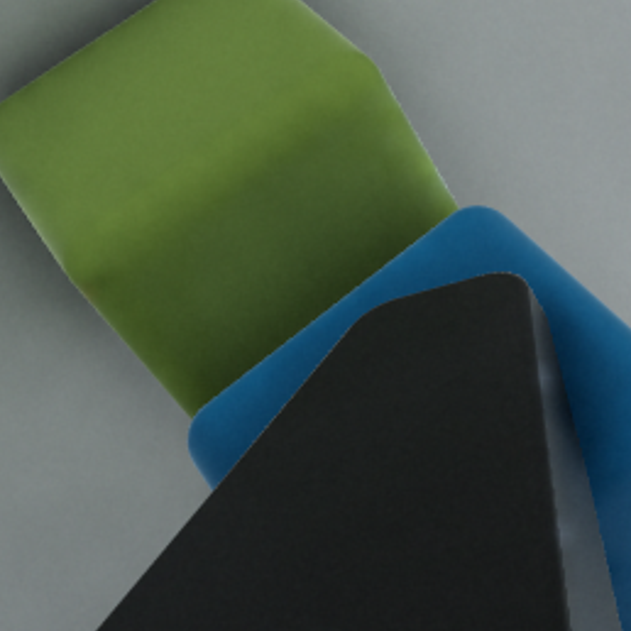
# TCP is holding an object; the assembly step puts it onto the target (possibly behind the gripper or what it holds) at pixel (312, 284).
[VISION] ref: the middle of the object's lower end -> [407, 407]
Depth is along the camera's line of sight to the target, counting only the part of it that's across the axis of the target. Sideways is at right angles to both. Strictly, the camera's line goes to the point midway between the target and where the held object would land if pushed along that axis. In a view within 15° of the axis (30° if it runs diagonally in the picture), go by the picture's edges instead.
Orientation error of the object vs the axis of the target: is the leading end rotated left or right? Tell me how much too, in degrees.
0°
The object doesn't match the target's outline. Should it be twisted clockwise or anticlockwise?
clockwise
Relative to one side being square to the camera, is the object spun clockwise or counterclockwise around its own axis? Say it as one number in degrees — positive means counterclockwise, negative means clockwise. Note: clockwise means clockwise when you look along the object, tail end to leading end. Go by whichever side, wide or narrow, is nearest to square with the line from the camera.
-2
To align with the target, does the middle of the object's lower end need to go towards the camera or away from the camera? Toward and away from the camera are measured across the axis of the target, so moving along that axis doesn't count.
Towards
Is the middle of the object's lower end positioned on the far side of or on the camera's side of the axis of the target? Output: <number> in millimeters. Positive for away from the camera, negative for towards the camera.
5.4
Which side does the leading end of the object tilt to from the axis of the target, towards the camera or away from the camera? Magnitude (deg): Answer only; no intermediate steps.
Towards, 1°
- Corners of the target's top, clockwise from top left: [72, 272], [373, 61], [507, 293], [256, 485]
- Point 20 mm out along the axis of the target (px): [437, 423]
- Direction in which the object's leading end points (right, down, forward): [-0.57, -0.47, 0.67]
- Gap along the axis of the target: 11.2 mm
